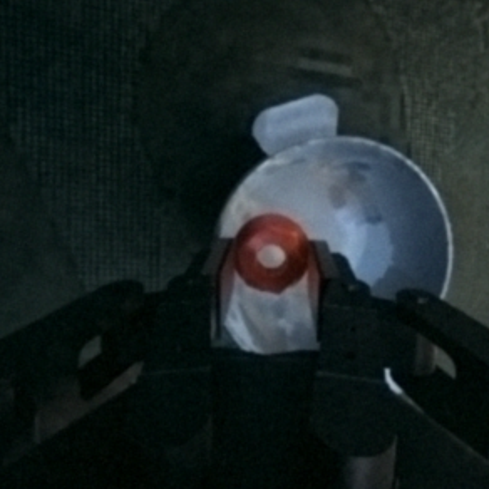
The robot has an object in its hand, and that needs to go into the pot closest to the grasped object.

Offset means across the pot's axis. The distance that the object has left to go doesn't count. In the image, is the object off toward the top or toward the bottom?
Top
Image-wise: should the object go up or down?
Down
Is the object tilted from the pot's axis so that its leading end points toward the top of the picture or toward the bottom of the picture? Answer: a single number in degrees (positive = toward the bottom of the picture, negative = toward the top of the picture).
2
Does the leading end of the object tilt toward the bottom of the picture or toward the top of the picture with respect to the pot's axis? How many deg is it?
2° down
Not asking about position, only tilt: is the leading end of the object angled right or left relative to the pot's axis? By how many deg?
10° right
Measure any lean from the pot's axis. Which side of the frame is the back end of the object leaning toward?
Left
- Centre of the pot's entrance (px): [338, 262]
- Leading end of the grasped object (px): [271, 252]
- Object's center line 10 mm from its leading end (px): [270, 259]
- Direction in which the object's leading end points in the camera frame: [0.01, -0.03, 1.00]
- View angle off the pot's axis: 26°
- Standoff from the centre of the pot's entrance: 8.7 mm
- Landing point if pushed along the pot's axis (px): [268, 246]
